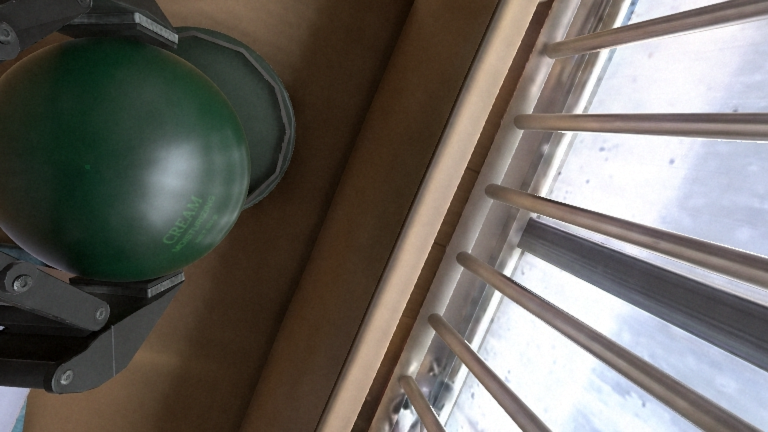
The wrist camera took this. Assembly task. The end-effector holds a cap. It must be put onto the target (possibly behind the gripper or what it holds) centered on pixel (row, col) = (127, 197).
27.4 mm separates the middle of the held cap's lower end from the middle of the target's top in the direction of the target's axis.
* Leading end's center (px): [127, 163]
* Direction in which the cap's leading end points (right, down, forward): [-0.23, -0.14, 0.96]
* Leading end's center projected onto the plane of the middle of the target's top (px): [148, 156]
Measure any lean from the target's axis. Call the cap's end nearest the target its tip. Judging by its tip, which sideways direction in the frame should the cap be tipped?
Left
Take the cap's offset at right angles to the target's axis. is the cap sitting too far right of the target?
no
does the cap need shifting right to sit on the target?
yes
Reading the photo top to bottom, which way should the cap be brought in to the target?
Toward the top
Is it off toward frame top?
No
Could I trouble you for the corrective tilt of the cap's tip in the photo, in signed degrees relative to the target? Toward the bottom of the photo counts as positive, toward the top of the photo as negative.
-4.9°
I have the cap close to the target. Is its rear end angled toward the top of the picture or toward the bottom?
Top
